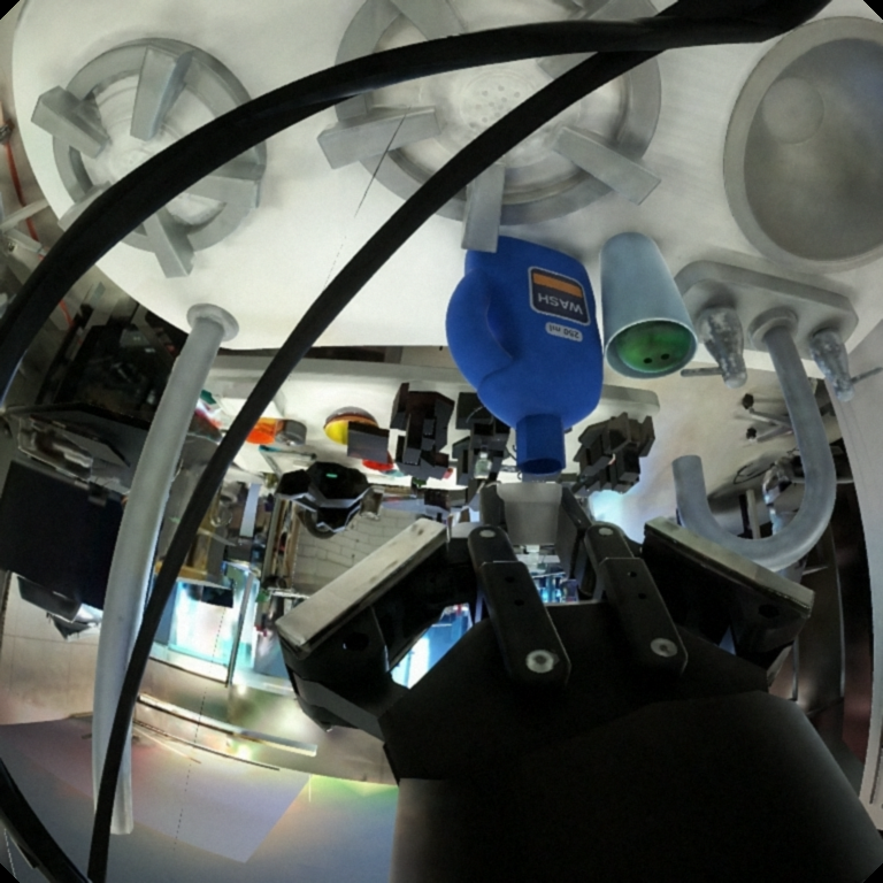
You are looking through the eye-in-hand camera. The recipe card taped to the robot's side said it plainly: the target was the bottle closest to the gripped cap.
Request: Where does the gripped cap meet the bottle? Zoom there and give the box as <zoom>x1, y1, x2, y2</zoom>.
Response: <zoom>460, 420, 600, 560</zoom>
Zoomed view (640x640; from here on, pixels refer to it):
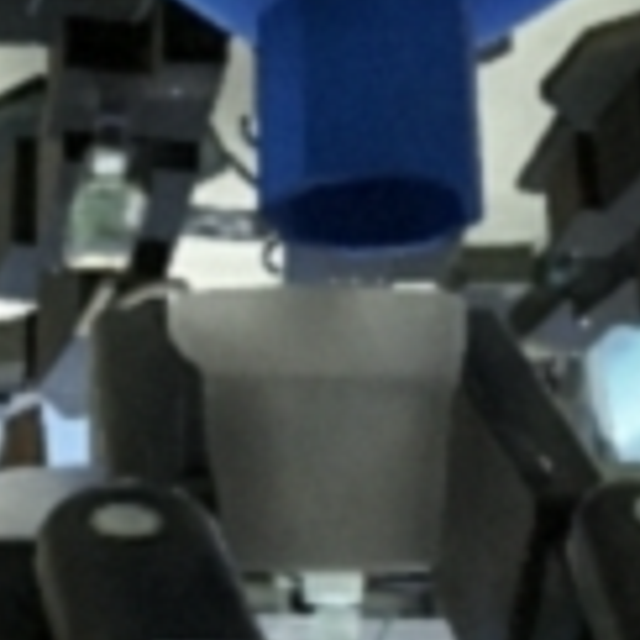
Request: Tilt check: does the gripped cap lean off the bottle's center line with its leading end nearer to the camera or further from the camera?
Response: Nearer
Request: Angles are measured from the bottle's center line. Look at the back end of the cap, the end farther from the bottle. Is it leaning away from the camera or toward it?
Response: Away
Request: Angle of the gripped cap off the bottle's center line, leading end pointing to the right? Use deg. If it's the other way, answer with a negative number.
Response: 1
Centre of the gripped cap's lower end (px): (316, 299)
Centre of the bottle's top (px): (372, 214)
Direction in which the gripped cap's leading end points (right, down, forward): [0.03, -0.98, 0.20]
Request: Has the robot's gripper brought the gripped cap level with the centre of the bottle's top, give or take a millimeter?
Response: No
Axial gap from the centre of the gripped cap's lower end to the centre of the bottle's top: 7.9 mm
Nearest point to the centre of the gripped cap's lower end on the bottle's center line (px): (374, 301)
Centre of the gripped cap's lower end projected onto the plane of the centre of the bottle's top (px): (315, 213)
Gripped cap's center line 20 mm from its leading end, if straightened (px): (315, 528)
